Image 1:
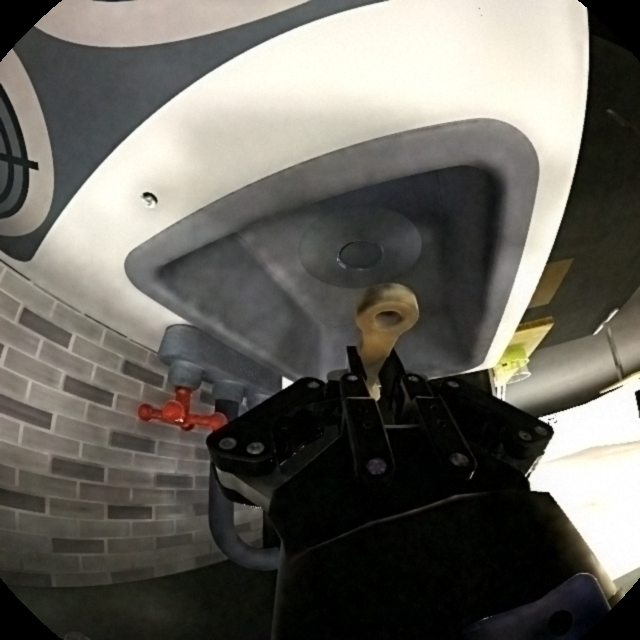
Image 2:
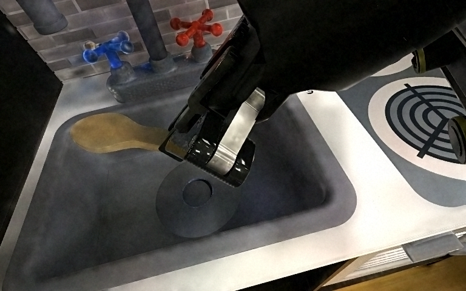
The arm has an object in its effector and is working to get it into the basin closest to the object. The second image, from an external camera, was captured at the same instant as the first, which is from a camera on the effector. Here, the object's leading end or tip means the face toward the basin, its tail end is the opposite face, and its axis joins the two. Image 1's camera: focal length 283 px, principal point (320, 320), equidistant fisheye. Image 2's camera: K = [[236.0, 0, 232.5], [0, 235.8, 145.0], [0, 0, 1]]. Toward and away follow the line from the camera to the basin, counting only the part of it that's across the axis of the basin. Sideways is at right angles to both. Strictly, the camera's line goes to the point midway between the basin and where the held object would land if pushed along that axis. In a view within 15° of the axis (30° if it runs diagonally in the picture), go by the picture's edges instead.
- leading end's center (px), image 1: (367, 364)
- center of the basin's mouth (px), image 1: (365, 338)
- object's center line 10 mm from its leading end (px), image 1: (368, 378)
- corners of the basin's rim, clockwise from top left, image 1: (141, 275), (507, 156), (469, 367), (320, 389)
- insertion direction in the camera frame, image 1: [0.00, -0.88, 0.47]
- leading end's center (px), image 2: (159, 146)
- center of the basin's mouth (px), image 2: (176, 154)
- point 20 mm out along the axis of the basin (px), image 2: (168, 140)
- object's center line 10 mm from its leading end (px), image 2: (156, 138)
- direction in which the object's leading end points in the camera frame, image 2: [0.00, 0.61, 0.79]
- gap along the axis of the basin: 14.7 mm
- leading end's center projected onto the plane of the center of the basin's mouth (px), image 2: (165, 156)
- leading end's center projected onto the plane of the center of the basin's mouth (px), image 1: (366, 344)
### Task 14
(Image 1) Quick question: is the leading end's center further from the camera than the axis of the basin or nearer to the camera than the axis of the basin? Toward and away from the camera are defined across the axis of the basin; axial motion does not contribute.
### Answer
further
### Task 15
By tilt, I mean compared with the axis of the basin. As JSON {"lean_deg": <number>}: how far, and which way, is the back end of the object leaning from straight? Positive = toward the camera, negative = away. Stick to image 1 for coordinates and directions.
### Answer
{"lean_deg": 7.6}
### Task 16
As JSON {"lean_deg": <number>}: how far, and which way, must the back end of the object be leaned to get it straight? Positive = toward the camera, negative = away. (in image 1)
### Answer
{"lean_deg": -7.6}
